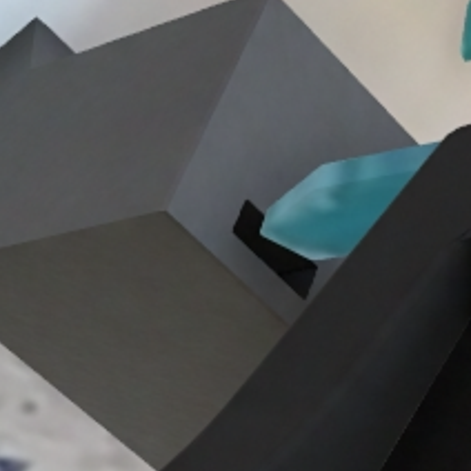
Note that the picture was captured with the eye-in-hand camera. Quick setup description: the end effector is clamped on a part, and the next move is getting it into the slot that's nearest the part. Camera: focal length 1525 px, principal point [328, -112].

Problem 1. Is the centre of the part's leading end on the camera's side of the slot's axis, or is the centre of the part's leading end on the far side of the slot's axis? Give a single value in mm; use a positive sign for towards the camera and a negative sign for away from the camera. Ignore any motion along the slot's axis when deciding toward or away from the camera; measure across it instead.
2.3
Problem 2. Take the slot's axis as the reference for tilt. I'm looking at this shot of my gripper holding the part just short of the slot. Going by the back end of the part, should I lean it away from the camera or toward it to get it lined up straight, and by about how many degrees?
Toward the camera, 10.9°
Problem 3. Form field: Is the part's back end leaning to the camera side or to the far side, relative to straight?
The back end leans 10.9° to the far side.
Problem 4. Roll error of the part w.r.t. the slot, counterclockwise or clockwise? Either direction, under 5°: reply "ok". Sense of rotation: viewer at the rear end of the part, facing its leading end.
ok
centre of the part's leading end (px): [268, 227]
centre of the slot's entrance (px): [275, 249]
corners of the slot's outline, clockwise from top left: [246, 197], [318, 266], [305, 301], [231, 231]
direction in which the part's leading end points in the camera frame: [-0.84, 0.26, 0.48]
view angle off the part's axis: 56.3°
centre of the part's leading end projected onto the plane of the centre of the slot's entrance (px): [254, 229]
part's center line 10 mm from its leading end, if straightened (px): [348, 210]
